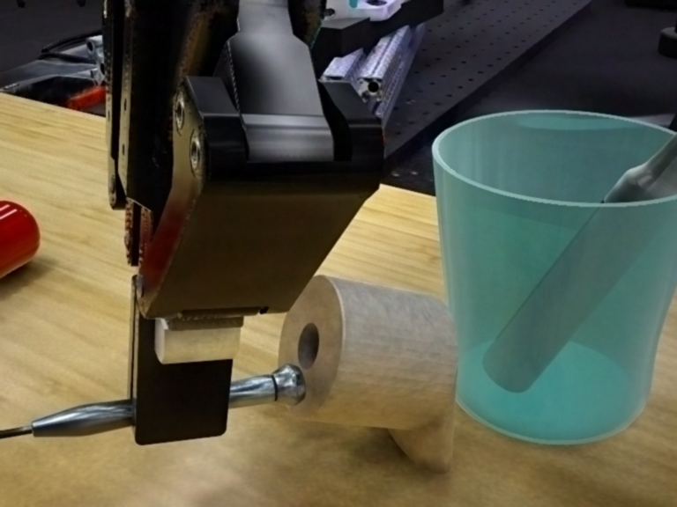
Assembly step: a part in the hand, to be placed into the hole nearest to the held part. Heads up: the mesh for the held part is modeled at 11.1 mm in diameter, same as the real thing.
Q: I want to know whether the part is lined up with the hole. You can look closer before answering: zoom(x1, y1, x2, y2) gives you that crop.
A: zoom(190, 280, 380, 470)
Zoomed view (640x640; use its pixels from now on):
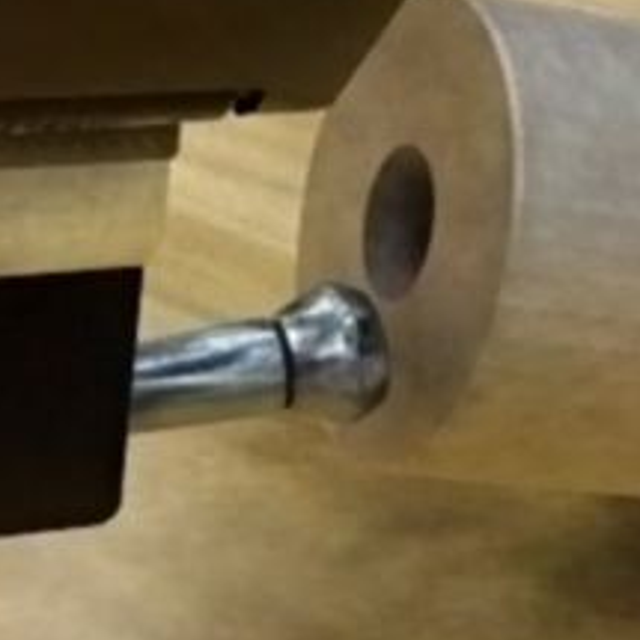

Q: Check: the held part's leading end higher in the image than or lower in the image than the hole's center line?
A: Lower

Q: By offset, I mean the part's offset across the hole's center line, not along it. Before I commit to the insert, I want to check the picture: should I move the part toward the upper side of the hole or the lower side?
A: Move it toward the upper side in the picture.

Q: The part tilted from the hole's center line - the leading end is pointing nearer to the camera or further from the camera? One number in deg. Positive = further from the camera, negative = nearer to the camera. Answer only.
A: -9

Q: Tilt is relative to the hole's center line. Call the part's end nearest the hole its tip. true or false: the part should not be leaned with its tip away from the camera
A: false

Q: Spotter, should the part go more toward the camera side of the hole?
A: No

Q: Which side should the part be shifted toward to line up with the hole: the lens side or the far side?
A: the far side

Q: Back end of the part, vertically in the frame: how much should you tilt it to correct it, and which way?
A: 16°, up

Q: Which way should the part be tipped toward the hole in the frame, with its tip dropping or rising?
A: dropping
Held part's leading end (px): (374, 347)
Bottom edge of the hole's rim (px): (387, 302)
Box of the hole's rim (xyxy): [362, 144, 434, 302]
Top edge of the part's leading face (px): (366, 283)
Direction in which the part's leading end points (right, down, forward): [0.94, -0.11, 0.33]
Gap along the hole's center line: 0.31 cm
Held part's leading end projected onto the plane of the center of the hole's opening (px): (410, 351)
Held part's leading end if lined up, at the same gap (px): (362, 218)
